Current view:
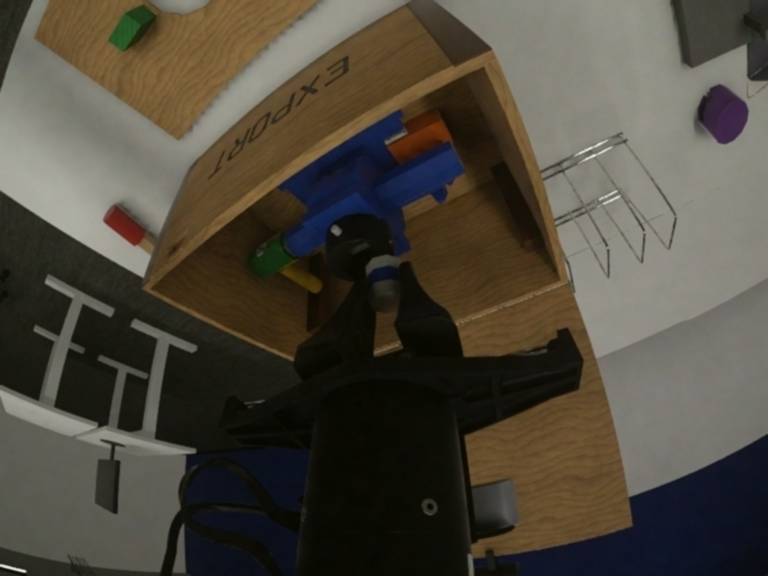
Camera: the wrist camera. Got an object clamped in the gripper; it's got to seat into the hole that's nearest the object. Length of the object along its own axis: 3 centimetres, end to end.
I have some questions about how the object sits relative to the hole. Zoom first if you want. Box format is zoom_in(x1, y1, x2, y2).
zoom_in(300, 210, 470, 380)
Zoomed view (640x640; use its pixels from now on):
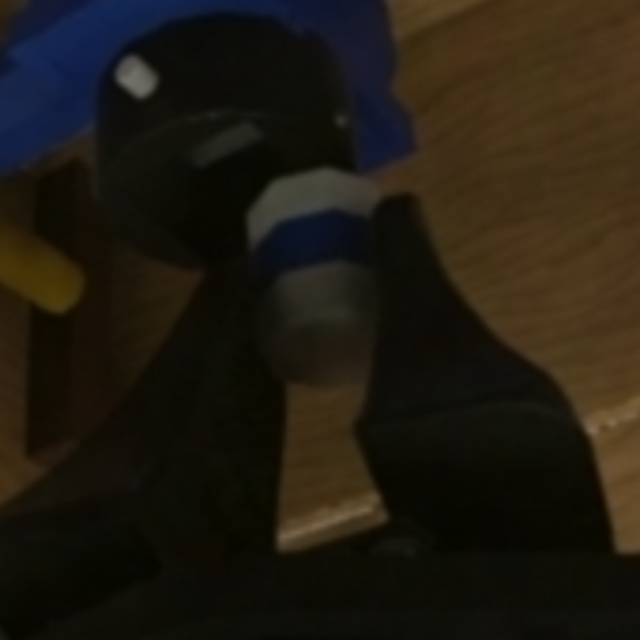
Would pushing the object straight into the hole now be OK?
Not yet. Shift the object 15 mm left and 4 mm away from the camera. Then slide it straight in.
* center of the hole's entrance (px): (228, 199)
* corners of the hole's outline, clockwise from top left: (108, 188), (246, 119), (344, 210), (213, 269)
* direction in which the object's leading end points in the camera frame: [-0.09, -0.82, 0.56]
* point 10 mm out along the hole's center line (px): (231, 246)
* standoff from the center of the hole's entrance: 6 mm
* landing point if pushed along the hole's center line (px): (314, 178)
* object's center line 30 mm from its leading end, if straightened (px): (334, 358)
